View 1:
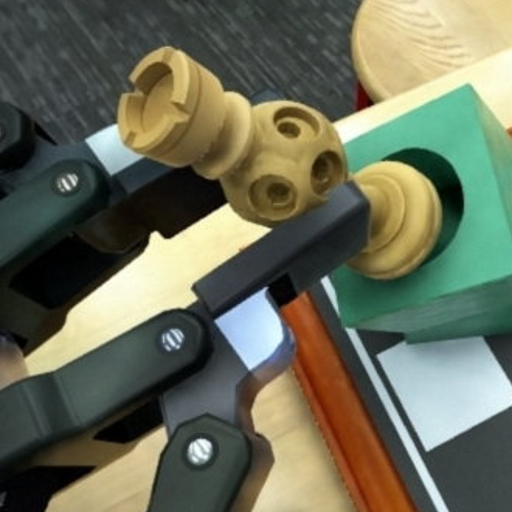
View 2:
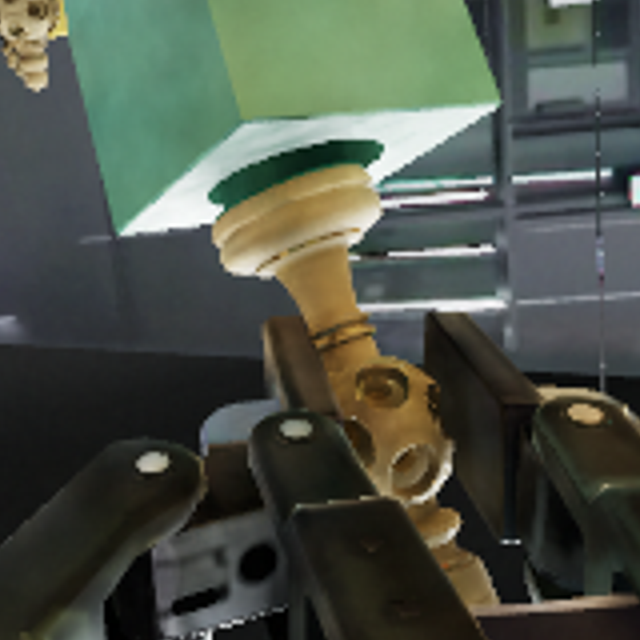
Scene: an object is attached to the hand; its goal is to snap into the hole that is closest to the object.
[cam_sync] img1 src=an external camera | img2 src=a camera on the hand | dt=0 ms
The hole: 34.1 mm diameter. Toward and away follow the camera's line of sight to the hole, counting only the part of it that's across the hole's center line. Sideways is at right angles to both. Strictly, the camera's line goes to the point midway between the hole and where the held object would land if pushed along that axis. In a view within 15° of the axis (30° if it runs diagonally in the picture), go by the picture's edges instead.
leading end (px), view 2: (287, 195)
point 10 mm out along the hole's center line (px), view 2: (310, 225)
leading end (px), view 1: (393, 224)
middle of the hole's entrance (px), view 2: (295, 175)
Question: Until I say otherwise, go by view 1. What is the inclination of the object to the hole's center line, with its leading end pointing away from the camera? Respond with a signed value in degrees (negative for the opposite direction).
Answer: -3.9
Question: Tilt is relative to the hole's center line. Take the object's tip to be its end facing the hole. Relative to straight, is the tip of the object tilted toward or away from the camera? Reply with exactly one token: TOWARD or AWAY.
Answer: TOWARD
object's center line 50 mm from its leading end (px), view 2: (392, 469)
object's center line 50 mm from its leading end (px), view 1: (262, 154)
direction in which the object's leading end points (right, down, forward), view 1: [0.53, 0.18, 0.83]
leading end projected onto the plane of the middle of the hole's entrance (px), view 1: (400, 228)
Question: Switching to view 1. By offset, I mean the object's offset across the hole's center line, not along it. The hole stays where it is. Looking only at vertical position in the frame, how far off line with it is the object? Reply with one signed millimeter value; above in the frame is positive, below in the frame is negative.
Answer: -5 mm
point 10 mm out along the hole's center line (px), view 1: (387, 199)
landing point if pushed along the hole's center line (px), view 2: (280, 172)
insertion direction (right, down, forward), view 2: [-0.25, -0.93, 0.28]
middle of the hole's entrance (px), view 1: (404, 208)
